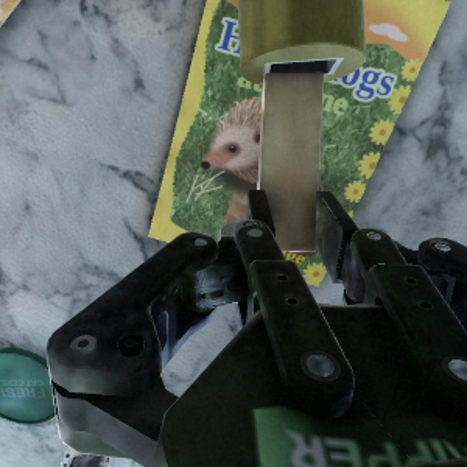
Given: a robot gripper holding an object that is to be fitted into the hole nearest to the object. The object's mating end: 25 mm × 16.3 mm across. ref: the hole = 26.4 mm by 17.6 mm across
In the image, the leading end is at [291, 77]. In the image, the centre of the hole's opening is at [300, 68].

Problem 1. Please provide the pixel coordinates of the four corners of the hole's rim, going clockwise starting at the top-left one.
[270, 63], [337, 59], [328, 73], [268, 77]
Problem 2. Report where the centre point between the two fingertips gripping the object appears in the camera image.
[286, 211]
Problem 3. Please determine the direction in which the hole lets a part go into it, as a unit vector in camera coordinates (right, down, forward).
[-0.03, -1.00, 0.06]
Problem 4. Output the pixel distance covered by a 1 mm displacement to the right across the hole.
2.4
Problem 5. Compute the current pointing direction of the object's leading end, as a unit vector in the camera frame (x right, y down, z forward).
[0.03, -1.00, 0.05]
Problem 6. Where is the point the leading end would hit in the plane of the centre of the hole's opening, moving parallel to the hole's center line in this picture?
[291, 74]
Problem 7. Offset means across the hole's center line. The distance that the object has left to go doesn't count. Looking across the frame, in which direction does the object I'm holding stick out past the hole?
To the left.
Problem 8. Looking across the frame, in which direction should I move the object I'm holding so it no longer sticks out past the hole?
To the right.
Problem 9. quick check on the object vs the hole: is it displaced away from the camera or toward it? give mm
away from the camera, 6.6 mm
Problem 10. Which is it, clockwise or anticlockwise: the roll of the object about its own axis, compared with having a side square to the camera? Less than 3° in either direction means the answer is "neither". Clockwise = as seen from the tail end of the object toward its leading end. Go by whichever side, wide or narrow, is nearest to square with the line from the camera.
Clockwise
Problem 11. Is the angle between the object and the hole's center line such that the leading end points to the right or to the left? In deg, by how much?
Right, 3°
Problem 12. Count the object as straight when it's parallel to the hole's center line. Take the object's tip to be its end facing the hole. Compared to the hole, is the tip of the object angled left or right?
Right.
